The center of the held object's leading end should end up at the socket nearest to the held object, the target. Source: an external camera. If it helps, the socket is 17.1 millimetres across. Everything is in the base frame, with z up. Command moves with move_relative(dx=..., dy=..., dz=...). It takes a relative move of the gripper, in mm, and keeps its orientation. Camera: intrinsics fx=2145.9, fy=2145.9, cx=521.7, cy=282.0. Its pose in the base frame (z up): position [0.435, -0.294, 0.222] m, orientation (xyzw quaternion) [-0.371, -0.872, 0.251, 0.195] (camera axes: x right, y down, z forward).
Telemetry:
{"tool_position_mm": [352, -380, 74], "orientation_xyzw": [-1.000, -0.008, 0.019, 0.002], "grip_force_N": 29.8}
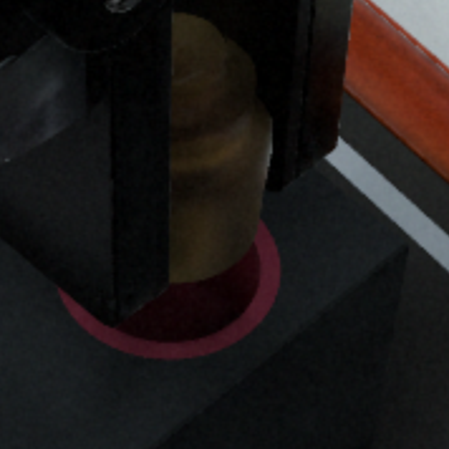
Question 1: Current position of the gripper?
[352, -380, 74]

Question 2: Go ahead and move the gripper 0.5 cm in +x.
move_relative(dx=5, dy=0, dz=0)
